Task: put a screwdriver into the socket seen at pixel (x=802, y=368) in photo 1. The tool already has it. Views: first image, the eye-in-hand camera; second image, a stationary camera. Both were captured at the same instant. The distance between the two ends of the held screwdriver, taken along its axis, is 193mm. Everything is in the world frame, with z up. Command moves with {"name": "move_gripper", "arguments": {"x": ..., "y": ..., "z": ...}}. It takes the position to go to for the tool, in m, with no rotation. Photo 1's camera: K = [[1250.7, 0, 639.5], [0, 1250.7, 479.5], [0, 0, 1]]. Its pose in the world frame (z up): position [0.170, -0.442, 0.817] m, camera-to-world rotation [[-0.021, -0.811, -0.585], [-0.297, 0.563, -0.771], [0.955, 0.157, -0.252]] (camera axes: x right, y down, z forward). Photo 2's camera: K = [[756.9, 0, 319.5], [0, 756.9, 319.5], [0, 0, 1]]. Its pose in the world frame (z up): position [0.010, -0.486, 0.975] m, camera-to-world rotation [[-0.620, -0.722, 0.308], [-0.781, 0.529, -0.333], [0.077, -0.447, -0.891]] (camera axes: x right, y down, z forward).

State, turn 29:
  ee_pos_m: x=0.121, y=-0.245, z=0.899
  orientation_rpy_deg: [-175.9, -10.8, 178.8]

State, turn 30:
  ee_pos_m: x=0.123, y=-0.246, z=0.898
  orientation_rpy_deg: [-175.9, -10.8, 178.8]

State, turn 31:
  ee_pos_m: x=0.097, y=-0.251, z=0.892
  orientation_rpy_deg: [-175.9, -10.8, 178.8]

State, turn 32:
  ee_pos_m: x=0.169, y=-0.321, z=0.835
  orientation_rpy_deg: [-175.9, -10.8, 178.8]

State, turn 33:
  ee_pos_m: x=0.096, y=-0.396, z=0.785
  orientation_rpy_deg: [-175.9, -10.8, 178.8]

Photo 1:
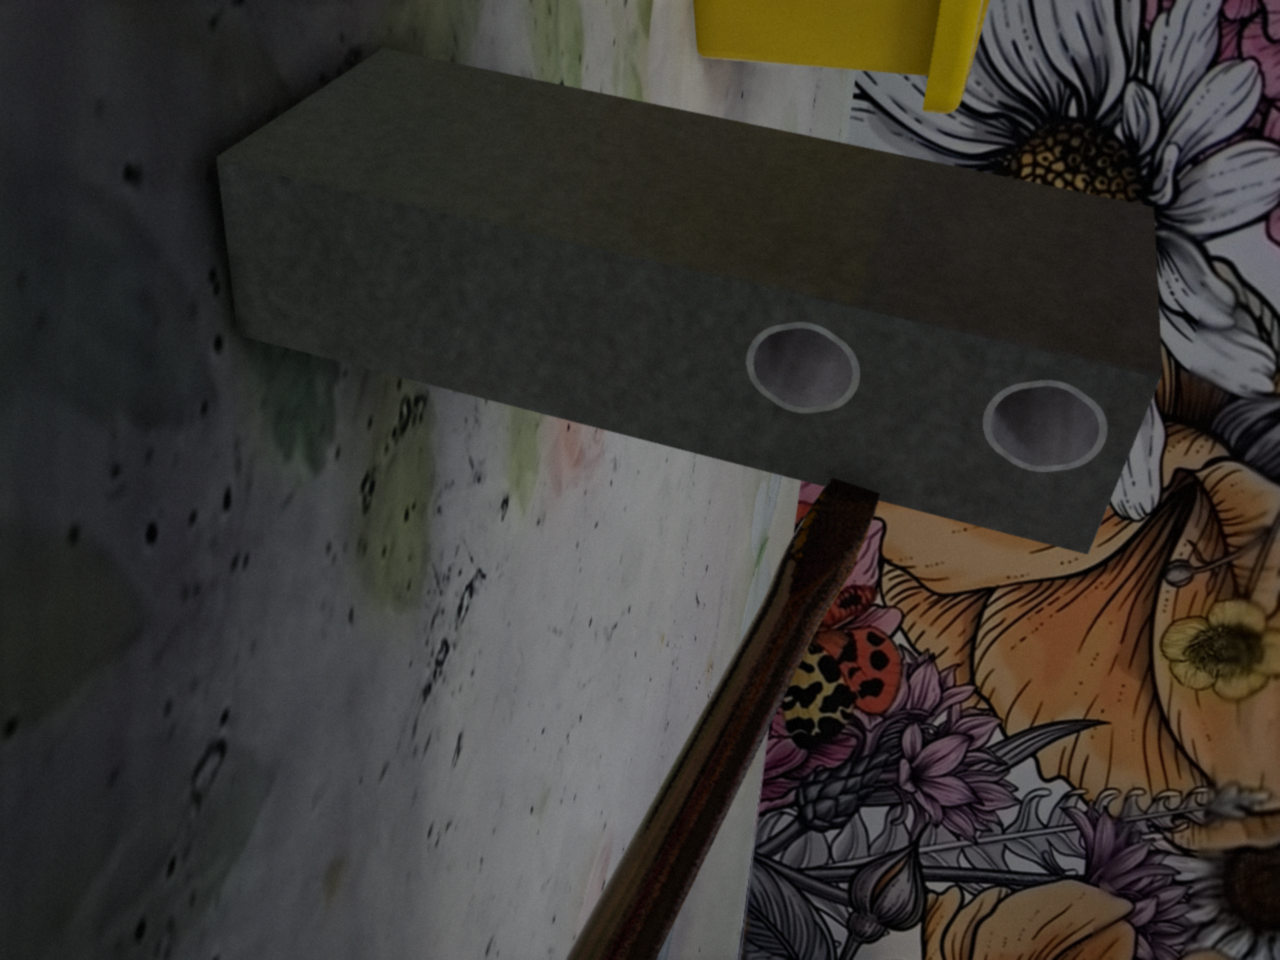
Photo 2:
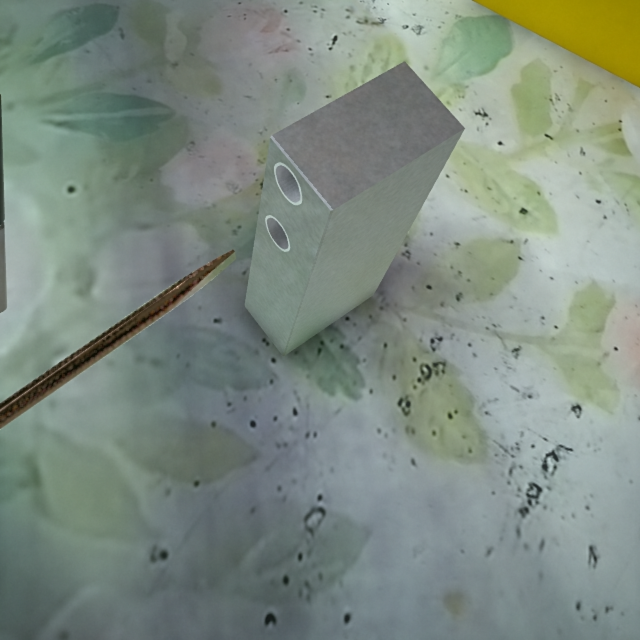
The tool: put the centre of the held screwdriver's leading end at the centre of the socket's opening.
{"name": "move_gripper", "arguments": {"x": 0.099, "y": -0.412, "z": 0.776}}
